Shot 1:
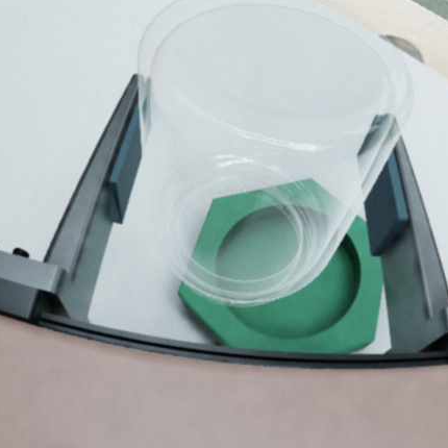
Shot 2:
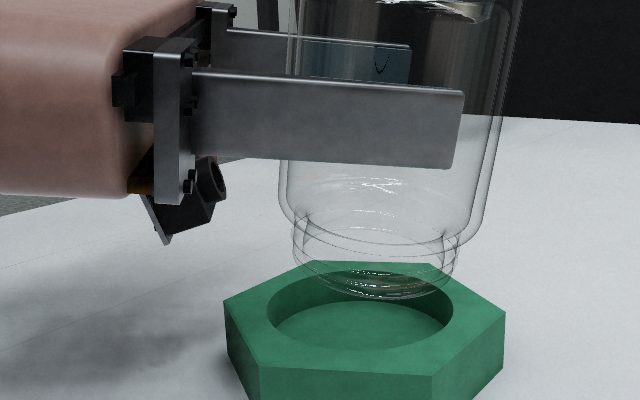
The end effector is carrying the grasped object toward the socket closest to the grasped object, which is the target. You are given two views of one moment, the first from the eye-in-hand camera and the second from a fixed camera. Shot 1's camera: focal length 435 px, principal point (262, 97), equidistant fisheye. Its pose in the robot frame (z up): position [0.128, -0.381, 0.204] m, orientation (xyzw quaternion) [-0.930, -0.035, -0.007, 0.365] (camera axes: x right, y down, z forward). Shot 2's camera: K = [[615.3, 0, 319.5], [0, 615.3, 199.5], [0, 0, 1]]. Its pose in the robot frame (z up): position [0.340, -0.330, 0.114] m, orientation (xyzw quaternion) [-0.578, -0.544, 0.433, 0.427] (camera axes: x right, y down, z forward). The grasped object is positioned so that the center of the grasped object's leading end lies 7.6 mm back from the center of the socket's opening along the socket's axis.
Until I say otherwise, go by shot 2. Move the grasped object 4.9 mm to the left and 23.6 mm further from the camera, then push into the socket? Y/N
No. That move goes the wrong way. Swing the grasped object's upper end 8° to the left and 6° further from the camera, pivoting on its lower end. Move the grasped object 4.9 mm to the left and 23.6 mm nearer to the camera. Then guide it straight in.
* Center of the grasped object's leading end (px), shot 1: (237, 243)
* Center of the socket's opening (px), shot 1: (288, 267)
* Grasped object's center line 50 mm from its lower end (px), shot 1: (254, 170)
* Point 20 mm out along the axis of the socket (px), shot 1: (293, 250)
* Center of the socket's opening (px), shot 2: (358, 304)
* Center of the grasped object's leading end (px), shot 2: (371, 259)
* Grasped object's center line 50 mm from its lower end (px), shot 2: (388, 133)
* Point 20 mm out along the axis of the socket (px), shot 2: (357, 250)
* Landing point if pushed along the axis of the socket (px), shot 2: (371, 278)
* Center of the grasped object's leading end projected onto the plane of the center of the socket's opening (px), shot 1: (237, 249)
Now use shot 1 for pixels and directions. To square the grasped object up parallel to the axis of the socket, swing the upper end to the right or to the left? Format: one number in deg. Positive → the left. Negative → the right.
6
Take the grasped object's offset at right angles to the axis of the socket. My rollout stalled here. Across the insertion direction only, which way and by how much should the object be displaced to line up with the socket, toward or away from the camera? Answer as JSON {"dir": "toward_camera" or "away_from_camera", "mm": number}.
{"dir": "toward_camera", "mm": 6.2}
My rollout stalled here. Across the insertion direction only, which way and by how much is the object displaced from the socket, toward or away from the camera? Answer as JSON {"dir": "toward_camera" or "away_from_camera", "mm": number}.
{"dir": "away_from_camera", "mm": 6.2}
